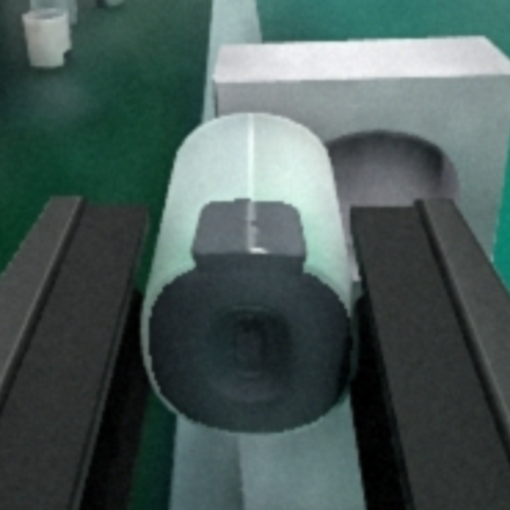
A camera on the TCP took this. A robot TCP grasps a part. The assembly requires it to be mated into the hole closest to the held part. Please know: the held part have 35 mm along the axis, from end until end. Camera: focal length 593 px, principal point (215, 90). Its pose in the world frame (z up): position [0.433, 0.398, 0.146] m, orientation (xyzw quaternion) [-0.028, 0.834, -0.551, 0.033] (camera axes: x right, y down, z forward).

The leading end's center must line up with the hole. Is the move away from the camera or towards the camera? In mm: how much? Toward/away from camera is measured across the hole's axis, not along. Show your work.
Leading end at (252, 191), hole at (373, 210)
Gap along the axis ≈ 0.3 mm
Pushed straight in, it lands at (252, 190)
Its miss has a component of 30.9 px towards the camera
Scale that way ≈ 4.94 px/mm
Offset = 30.9 / 4.94 = 6.3 mm
Answer: Away, 6.3 mm

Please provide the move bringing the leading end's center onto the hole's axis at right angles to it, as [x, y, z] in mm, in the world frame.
[-20.8, 0.0, -3.3]

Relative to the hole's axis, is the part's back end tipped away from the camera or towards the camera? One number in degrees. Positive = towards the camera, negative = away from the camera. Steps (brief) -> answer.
Leading end at (252, 191)
30 mm back along its center line: (249, 321)
If it were straight, that would be at (245, 322)
The difference has a component of 0.4 px towards the camera
At about 6.22 px/mm, that's 0.4 / 6.22 = 0.1 mm
Its back end leans asin(0.1 / 30) = 0° that way
Answer: 0

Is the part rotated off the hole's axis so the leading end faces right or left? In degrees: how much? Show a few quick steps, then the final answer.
Leading end at (252, 191)
30 mm back along its center line: (249, 321)
If it were straight, that would be at (245, 322)
The difference has a component of 3.8 px right
At about 7.92 px/mm, that's 3.8 / 7.92 = 0.5 mm
Its back end leans asin(0.5 / 30) = 1° that way, so its leading end points left
Answer: Left, 1°

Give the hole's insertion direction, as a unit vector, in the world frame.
[0.00, -1.00, 0.00]

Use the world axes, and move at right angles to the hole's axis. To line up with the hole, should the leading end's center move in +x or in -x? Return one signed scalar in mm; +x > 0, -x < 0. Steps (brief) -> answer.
Move right ≈ 20.2 mm, along [-0.99, 0.00, 0.14]
Move away from the camera ≈ 6.3 mm, along [-0.14, 0.00, -0.99]
x: 20.2 × -0.99 + 6.3 × -0.14 = -20.9 mm
Answer: -20.9

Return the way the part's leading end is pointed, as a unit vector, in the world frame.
[0.02, -1.00, 0.00]

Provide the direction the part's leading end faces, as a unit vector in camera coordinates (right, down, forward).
[0.07, -0.39, 0.92]

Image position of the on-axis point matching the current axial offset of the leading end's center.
(374, 211)
